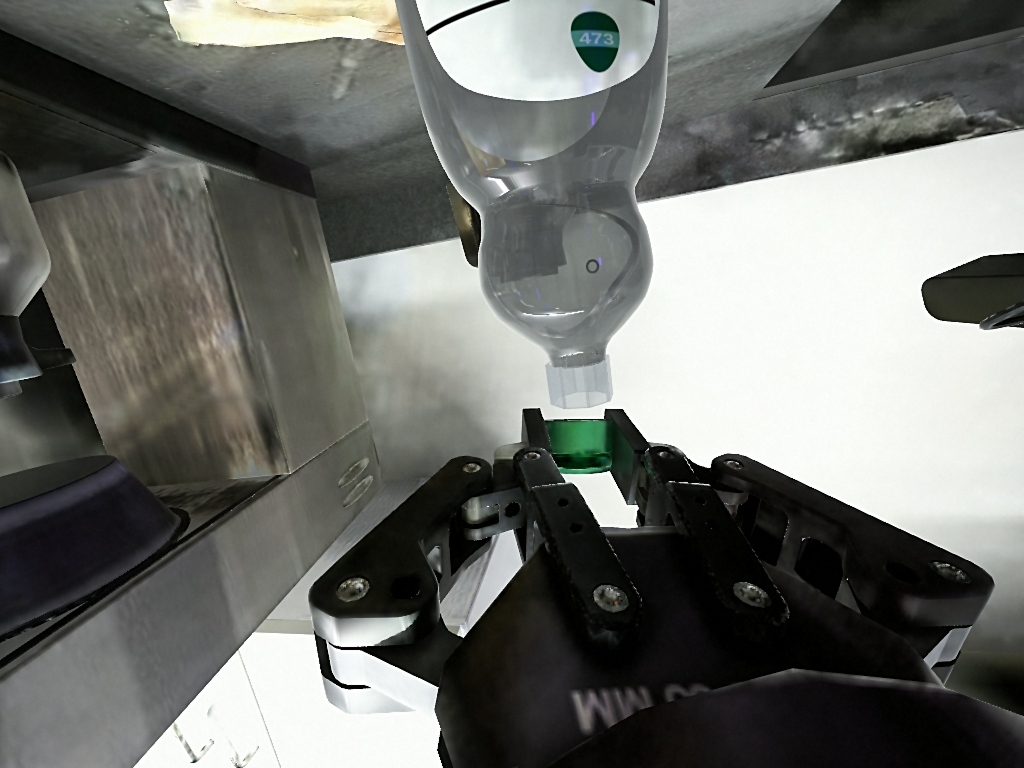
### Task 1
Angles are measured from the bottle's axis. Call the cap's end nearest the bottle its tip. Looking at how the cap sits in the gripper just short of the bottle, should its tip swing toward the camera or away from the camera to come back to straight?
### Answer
Its tip should swing 18° toward the camera.
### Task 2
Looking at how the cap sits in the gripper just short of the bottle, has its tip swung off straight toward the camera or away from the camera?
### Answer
Its tip has swung 18° away from the camera.
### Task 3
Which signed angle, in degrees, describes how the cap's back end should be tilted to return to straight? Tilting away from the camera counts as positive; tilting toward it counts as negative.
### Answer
+18°
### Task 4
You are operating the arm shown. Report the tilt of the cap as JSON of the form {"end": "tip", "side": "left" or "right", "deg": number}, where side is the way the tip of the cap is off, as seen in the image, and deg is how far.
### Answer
{"end": "tip", "side": "right", "deg": 6}
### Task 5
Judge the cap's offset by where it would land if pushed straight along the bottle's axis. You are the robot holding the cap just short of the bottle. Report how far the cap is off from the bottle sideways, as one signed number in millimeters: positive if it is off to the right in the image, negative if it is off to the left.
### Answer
-4.3 mm
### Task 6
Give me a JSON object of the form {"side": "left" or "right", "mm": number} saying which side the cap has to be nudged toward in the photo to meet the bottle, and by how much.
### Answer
{"side": "right", "mm": 4.3}
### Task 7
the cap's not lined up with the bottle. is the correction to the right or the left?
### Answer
to the right
